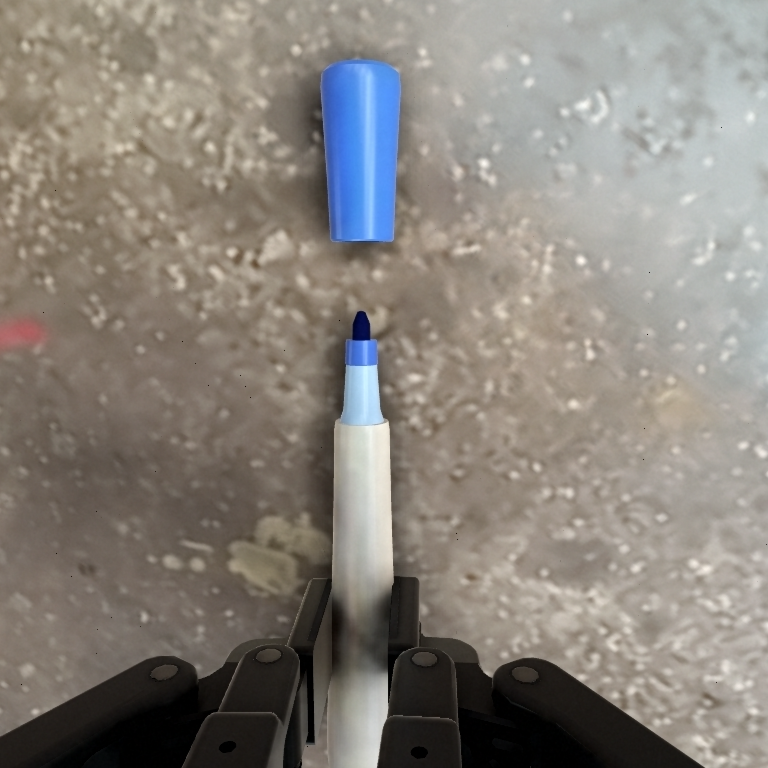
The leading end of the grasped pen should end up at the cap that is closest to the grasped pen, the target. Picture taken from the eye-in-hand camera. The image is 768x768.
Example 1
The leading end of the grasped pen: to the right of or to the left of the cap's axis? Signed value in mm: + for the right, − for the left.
0
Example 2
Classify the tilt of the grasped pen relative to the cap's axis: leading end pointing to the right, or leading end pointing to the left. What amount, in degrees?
0°
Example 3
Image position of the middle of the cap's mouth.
[362, 241]
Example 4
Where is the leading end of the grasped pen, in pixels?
[361, 310]
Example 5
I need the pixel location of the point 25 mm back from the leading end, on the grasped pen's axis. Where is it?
[361, 411]
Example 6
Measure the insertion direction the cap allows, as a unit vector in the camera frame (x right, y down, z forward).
[0.00, -0.98, -0.22]
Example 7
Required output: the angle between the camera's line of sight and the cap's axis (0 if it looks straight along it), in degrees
89°
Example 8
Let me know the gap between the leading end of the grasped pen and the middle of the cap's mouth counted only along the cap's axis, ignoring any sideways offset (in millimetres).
16 mm
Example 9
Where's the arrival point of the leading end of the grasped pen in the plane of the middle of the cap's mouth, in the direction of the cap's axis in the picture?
[360, 241]
